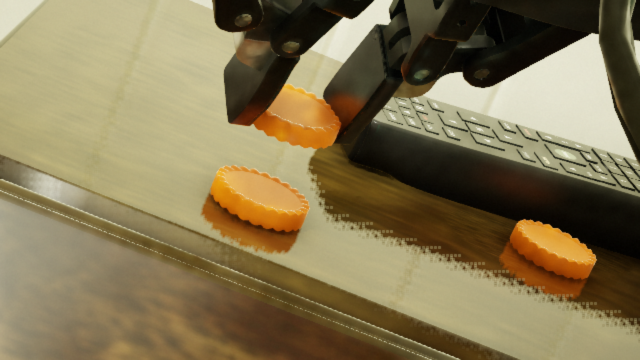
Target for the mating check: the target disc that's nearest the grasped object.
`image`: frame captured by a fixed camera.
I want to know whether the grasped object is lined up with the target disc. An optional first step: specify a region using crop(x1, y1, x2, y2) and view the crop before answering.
crop(170, 60, 350, 240)
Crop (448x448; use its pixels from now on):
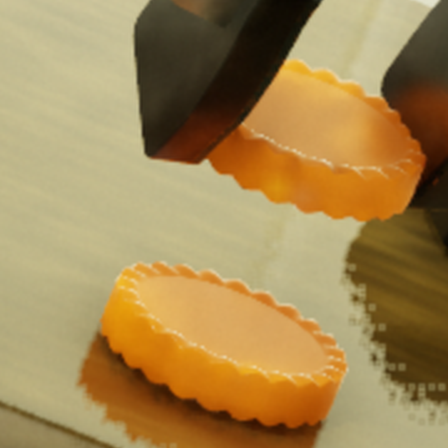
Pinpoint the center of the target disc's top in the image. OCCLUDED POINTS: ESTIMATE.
[234, 320]
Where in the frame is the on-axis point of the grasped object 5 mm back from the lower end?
[305, 124]
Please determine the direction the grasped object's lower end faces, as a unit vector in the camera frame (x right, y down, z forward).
[-0.35, 0.84, 0.41]
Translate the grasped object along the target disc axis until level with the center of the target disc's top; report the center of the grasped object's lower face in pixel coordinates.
[227, 313]
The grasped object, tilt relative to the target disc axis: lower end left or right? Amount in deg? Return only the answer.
1.1° right
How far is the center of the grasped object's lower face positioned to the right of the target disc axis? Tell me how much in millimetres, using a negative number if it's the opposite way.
-1
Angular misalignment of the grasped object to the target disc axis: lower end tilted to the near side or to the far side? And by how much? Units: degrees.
5.8° to the far side
